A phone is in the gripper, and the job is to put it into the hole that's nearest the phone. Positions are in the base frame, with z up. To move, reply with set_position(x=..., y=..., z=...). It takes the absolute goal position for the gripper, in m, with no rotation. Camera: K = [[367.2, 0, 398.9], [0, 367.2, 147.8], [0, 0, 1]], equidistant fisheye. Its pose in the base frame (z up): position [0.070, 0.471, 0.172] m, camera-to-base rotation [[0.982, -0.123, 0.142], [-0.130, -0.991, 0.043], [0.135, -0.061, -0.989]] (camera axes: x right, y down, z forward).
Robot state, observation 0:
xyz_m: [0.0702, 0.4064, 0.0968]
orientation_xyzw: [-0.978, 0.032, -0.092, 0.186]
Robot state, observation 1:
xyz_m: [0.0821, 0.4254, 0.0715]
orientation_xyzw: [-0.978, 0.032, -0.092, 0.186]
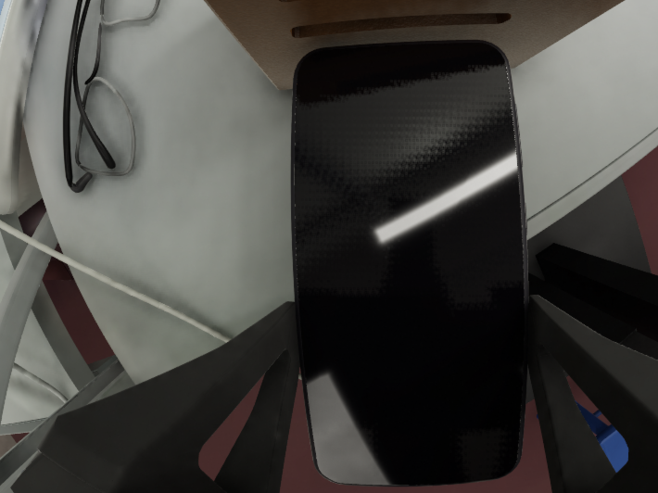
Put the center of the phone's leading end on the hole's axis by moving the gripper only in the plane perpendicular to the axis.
set_position(x=0.0835, y=0.4254, z=0.0790)
